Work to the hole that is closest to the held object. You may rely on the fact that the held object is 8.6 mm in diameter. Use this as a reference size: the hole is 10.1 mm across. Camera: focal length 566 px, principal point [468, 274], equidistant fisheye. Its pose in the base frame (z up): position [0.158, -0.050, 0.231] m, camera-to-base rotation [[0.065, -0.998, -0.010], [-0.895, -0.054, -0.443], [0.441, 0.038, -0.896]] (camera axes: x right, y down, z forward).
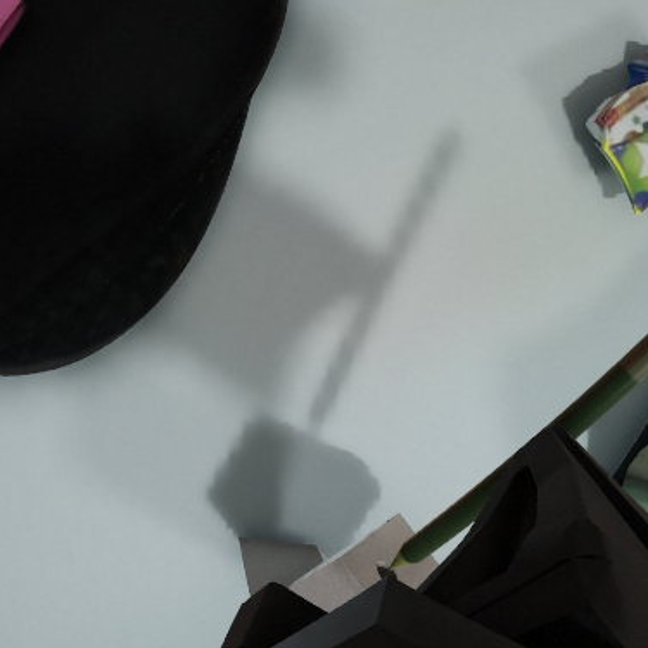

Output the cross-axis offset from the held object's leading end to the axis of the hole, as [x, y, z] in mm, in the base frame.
[-0.6, -0.1, 0.9]

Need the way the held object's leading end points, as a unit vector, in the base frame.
[-0.74, 0.50, -0.45]

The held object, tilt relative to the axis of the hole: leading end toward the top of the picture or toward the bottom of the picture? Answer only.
down

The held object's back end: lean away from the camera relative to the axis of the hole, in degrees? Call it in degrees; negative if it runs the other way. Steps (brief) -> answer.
Leading end at [389, 568]
50 mm back along its center line: [495, 487]
If it were straight, that would be at [506, 492]
The difference has a component of 5.5 px nearer to the camera
At about 0.92 px/mm, that's 5.5 / 0.92 = 6.0 mm
Its back end leans asin(6.0 / 50) = 7° that way, so its leading end points further from the camera
So: -7
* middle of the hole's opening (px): [387, 573]
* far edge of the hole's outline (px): [393, 569]
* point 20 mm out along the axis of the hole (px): [431, 546]
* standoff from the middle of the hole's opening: 1.8 mm
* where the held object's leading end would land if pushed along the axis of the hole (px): [386, 570]
